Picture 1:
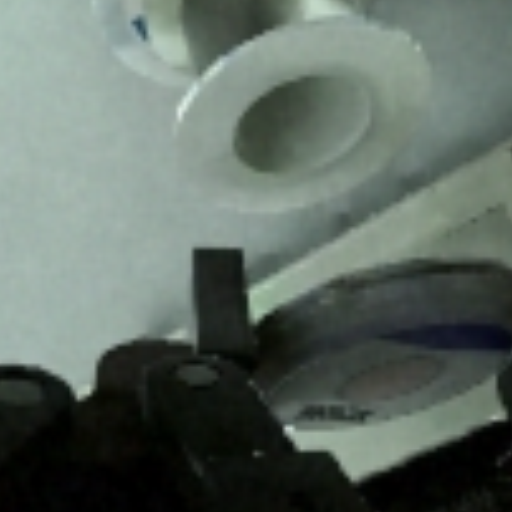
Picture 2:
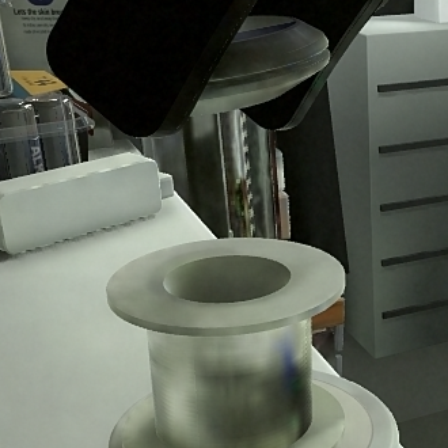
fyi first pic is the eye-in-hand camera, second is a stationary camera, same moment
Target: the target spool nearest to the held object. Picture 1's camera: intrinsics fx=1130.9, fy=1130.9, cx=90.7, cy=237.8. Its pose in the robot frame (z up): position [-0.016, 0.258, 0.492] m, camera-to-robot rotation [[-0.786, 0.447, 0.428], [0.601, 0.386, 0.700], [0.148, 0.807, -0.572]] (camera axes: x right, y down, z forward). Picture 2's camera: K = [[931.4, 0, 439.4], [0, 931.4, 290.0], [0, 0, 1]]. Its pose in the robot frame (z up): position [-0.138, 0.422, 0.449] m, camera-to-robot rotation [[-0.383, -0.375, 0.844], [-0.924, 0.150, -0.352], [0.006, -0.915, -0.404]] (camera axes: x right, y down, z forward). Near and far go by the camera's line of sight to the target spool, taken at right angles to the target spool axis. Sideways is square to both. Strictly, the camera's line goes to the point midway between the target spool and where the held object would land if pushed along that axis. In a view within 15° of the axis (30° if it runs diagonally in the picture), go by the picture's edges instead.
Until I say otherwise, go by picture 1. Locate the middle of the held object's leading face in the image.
(365, 307)

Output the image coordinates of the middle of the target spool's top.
(303, 127)

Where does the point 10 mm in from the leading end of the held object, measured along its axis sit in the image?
(387, 371)

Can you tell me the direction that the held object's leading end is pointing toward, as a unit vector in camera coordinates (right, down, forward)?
[-0.18, -0.85, 0.49]

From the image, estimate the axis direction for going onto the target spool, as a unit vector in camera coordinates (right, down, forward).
[-0.15, -0.81, 0.57]

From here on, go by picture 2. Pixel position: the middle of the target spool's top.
(227, 277)

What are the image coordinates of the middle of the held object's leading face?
(209, 98)

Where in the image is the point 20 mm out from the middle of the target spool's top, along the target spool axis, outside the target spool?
(217, 174)

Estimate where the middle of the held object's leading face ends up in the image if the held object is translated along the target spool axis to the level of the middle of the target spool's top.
(226, 277)

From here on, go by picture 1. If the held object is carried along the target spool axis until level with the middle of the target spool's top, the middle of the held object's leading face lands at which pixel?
(304, 128)

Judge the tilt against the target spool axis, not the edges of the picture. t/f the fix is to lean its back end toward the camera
true

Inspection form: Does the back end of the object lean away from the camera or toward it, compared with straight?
The back end leans 5.8° away from the camera.

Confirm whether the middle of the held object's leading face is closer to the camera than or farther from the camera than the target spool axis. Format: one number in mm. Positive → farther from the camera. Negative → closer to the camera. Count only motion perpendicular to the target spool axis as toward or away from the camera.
0
